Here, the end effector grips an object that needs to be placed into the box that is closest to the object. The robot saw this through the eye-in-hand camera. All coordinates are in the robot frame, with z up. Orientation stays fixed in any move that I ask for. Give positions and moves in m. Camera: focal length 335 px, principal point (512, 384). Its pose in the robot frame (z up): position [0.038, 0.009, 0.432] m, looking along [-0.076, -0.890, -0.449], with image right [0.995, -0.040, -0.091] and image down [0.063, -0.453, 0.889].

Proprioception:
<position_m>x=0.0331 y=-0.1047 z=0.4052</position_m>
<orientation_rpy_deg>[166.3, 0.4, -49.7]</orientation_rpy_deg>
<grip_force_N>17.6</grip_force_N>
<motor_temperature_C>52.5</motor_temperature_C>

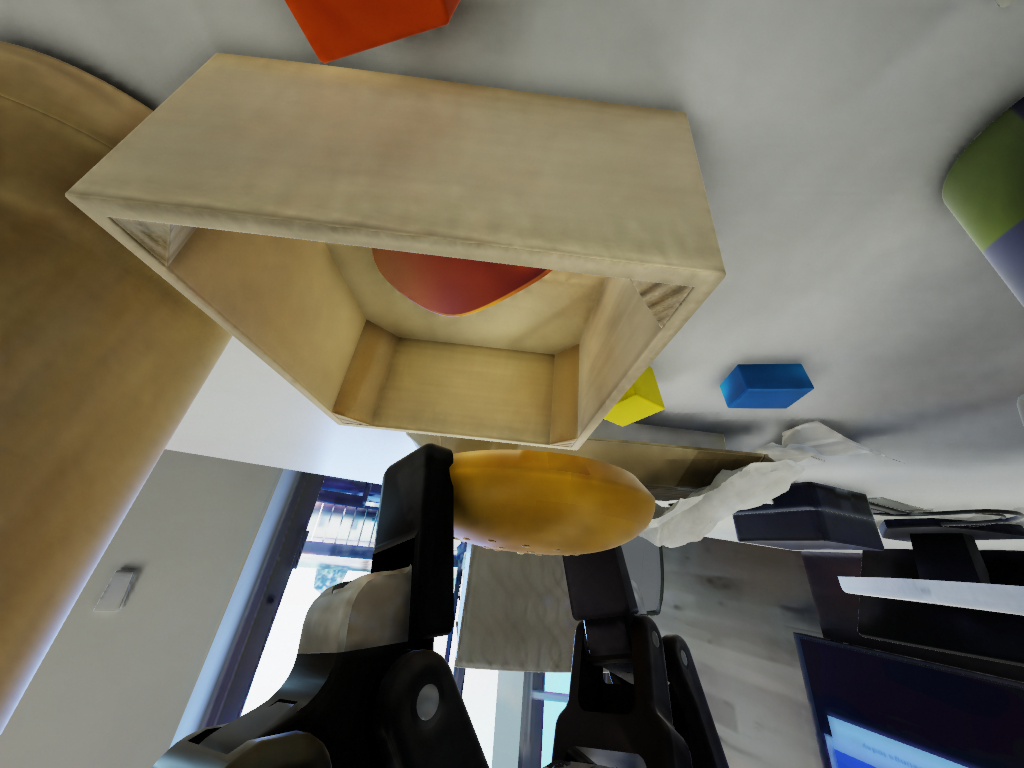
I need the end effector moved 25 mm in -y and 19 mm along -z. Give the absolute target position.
x=0.0331 y=-0.1297 z=0.3862
